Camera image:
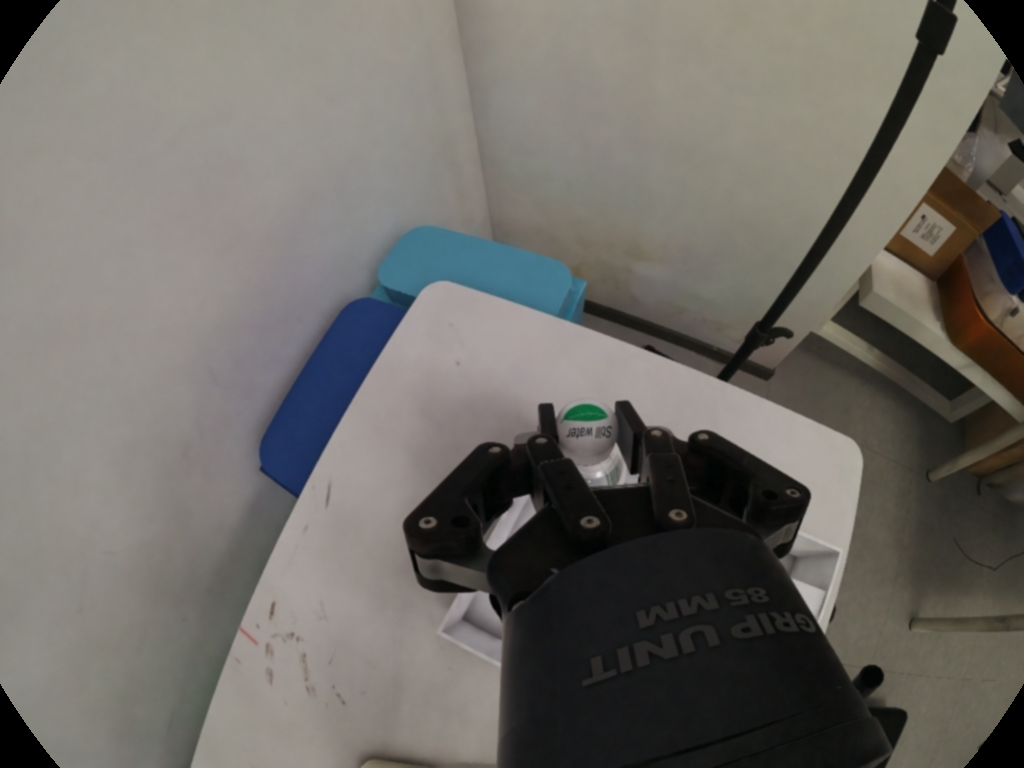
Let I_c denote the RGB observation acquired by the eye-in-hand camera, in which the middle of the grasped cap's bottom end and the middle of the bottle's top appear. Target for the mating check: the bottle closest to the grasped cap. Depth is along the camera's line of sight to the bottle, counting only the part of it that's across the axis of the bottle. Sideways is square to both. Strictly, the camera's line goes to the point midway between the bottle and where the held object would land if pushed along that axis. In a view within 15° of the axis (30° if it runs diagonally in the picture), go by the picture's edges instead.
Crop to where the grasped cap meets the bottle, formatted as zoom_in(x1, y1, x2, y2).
zoom_in(510, 370, 630, 490)
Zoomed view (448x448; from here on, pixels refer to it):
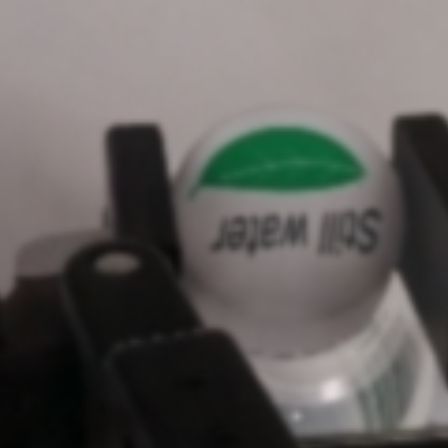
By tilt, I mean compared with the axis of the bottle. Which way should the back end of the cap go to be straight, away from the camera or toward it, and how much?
Toward the camera, 5 degrees.
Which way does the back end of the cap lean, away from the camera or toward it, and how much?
Away from the camera, 5 degrees.
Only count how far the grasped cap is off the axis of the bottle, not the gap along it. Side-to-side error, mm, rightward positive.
-6.5 mm
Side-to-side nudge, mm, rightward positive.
6.5 mm
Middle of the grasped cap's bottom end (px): [277, 251]
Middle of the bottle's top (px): [318, 271]
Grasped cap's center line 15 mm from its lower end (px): [289, 210]
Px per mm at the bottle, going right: 7.0
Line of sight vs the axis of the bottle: 17°
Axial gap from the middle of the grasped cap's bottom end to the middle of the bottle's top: 4.2 mm
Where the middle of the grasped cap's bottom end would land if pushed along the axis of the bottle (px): [274, 259]
